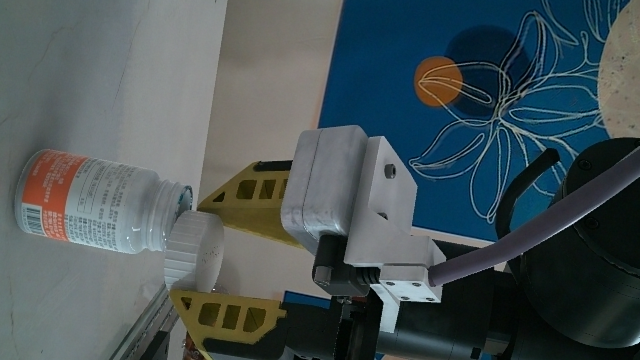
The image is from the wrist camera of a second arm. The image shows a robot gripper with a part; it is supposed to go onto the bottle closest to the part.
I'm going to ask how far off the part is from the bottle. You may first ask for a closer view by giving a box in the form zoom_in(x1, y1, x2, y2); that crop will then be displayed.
zoom_in(80, 110, 330, 360)
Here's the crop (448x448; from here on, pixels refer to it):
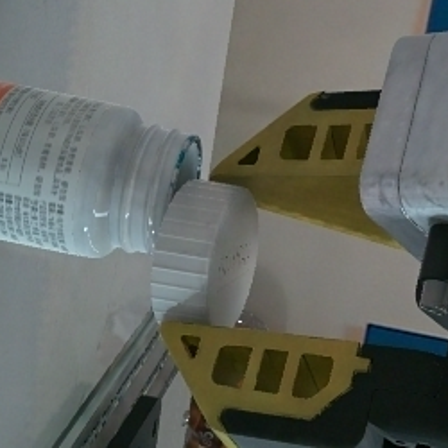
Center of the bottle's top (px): (185,196)
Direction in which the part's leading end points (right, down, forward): [-0.98, -0.14, 0.16]

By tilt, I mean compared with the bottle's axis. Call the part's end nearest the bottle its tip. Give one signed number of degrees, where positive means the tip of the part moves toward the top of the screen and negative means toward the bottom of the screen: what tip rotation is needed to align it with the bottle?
2

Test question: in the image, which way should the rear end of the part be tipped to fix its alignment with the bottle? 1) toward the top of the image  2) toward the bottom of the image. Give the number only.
2
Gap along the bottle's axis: 4 mm
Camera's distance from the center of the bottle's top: 32.5 cm
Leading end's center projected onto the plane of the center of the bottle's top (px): (167,251)

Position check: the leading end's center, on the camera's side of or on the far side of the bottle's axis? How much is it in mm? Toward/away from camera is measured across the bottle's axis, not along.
Can't tell exactly from this view: probably between 9 mm to the camera's side and 2 mm to the far side. A closer look or another angle would help.
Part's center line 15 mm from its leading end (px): (234,262)

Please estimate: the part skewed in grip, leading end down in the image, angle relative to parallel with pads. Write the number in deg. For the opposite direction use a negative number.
1
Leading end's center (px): (182,254)

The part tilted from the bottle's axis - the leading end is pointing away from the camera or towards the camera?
Away

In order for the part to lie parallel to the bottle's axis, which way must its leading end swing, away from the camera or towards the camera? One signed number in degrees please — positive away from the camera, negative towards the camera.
-9

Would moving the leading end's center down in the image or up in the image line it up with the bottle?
Up

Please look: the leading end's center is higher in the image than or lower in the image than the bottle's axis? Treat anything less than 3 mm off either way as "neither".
Lower
